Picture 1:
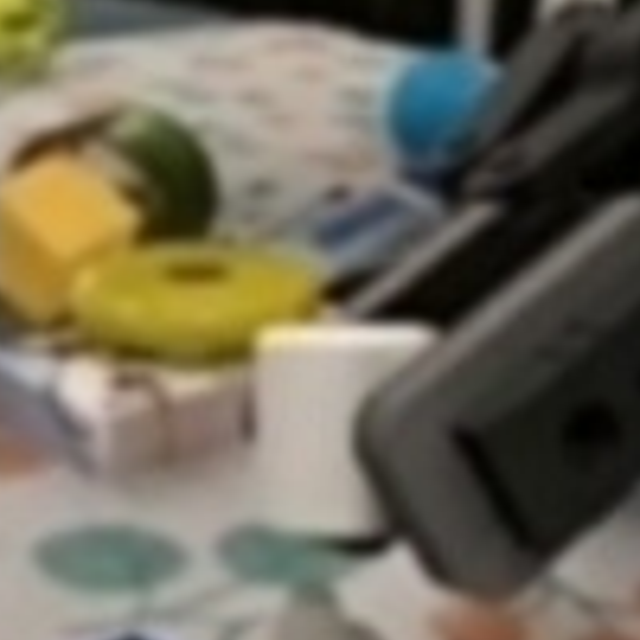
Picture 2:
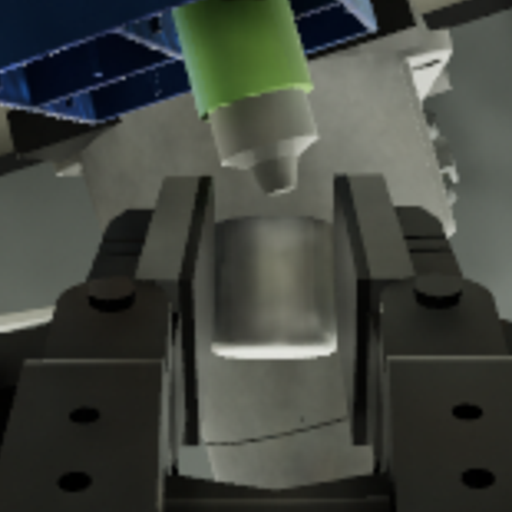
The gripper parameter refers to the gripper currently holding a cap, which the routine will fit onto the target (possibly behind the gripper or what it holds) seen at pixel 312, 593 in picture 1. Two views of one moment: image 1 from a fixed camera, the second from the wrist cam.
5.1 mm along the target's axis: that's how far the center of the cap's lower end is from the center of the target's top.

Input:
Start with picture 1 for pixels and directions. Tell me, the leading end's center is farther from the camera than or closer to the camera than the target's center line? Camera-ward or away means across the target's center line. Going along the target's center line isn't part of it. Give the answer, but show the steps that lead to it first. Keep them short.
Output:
Picture 1: leading end at [347, 520], target at [312, 593]
Picture 2: leading end at [273, 227], target at [281, 191]
Let g be the gap along the axis, d the offset away from picture 1's camera, and s the offset to the right in picture 1
s ≈ 3.2 mm
In picture 1 it looks 6.8 mm out along the axis: 0.87 g + 0.49 d - 0.01 s = 6.8
In picture 2 it looks -2.5 mm across the axis (right is positive): -0.86 d + 0.51 s = -2.5
Solving: g = 5.1 mm, d = 4.8 mm
Answer: Farther
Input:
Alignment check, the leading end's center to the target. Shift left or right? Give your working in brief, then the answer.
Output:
Leading end at [347, 520], target at [312, 593]
Gap along the axis ≈ 5.1 mm
Pushed straight on, it lands at [346, 568]
Its miss has a component of 33.7 px right
Scale that way ≈ 10.46 px/mm
Offset = 33.7 / 10.46 = 3.2 mm
Answer: Left
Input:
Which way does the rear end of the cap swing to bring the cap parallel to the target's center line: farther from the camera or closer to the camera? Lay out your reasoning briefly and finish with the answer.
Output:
If it were straight, the cap would be seen about 63° from end-on
It's seen about 80° from end-on
Its rear end leans 80 - 63 = 17° farther from the camera, so its leading end points closer to the camera
Answer: Closer
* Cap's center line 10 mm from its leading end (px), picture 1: [348, 416]
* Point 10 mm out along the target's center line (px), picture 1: [313, 496]
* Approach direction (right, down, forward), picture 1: [-0.03, 0.96, 0.27]
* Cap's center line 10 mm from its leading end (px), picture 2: [273, 295]
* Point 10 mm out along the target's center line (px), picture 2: [299, 256]
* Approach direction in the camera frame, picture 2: [-0.27, -0.95, 0.19]
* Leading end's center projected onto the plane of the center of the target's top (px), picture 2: [263, 193]
